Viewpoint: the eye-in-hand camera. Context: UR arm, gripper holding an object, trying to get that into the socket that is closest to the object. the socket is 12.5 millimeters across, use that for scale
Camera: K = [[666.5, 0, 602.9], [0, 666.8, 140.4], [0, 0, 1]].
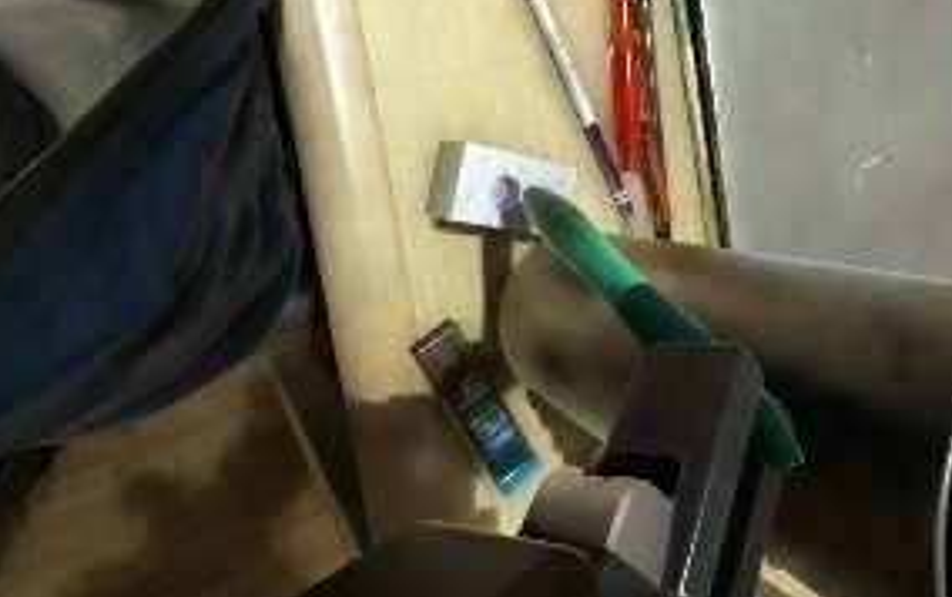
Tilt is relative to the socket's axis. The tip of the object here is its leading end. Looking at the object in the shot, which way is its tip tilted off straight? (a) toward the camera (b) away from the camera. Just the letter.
b
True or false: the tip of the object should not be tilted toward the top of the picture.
True
